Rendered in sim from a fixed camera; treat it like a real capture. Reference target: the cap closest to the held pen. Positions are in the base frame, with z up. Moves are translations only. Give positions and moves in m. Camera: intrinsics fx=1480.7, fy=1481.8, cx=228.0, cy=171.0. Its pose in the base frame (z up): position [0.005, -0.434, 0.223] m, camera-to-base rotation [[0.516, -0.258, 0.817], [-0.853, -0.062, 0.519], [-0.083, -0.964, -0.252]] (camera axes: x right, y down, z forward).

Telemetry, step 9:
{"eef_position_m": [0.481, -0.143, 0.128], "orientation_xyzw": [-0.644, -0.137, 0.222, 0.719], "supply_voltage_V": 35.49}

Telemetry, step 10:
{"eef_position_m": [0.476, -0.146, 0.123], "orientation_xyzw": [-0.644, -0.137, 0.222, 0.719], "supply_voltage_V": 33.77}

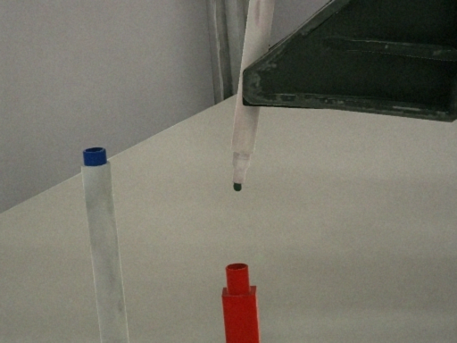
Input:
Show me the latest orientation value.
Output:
[-0.644, -0.137, 0.222, 0.719]

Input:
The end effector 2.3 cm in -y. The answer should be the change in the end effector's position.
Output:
[0.000, -0.023, 0.000]
